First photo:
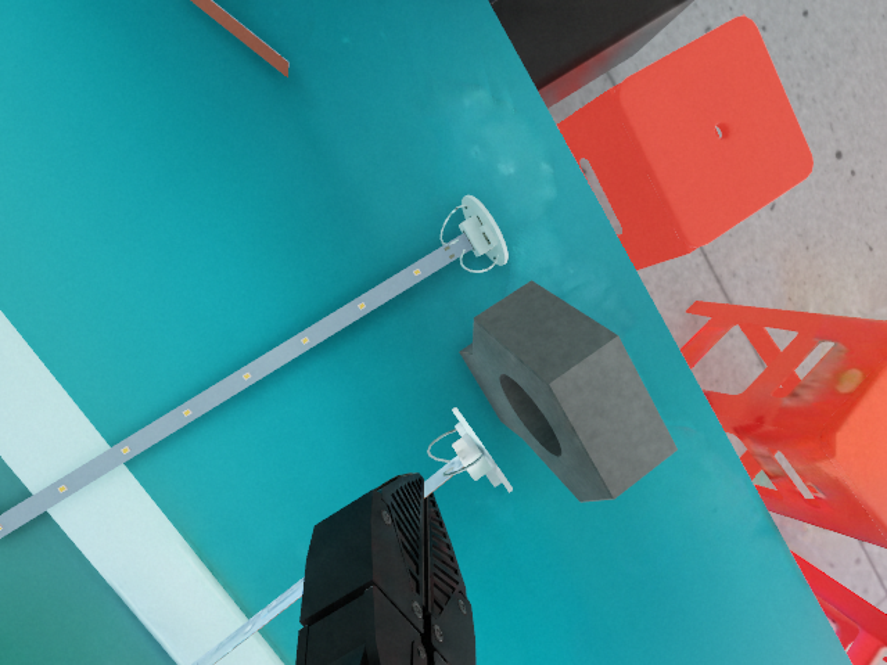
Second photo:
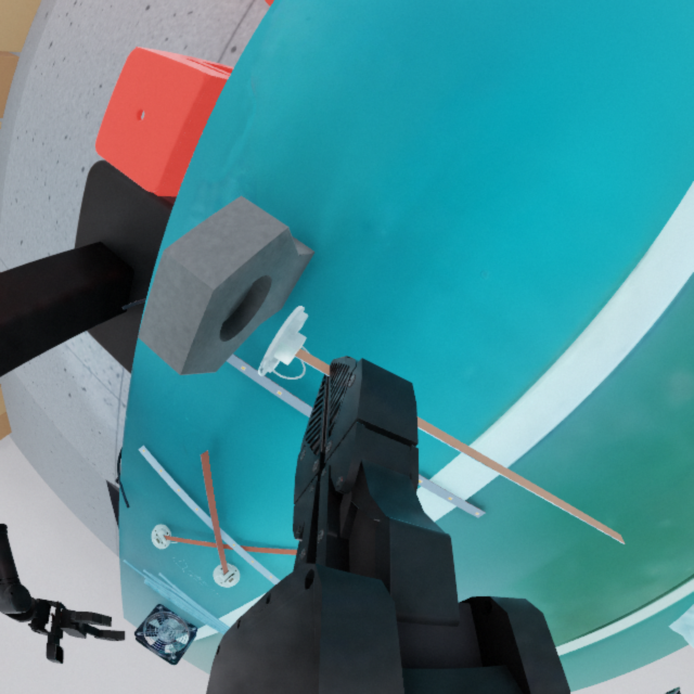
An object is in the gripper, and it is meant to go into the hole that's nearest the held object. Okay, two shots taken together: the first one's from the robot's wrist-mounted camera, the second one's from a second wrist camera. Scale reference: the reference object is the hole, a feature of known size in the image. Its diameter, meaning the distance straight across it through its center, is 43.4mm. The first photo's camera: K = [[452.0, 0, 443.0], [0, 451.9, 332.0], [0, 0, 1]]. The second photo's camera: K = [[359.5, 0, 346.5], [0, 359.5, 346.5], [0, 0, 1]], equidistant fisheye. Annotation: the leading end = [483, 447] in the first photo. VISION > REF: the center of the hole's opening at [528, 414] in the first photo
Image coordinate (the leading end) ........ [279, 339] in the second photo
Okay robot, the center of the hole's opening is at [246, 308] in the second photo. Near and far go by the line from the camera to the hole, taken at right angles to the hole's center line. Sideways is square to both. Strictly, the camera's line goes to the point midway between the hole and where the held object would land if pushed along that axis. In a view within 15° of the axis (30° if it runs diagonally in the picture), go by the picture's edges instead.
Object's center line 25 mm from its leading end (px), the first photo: [436, 481]
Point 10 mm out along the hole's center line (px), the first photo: [510, 427]
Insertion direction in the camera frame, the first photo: [0.83, -0.53, 0.17]
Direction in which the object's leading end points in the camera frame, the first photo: [0.82, -0.57, 0.08]
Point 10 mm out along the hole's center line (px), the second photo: [260, 319]
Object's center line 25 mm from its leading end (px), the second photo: [320, 365]
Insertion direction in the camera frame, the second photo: [-0.81, -0.59, 0.01]
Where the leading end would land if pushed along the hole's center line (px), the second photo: [242, 311]
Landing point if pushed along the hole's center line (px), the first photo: [530, 414]
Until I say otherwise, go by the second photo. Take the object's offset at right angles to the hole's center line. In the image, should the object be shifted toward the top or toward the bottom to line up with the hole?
Toward the top
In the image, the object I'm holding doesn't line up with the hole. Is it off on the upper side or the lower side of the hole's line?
lower
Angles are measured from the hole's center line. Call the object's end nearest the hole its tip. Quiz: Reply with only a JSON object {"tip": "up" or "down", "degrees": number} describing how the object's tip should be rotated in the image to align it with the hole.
{"tip": "up", "degrees": 5}
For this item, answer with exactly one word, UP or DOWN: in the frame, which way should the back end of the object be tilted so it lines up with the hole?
DOWN
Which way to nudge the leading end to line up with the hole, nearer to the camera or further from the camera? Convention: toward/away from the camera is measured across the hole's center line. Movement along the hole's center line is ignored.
Further
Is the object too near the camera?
Yes
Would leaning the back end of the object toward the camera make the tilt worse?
No
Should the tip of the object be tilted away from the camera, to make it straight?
Yes
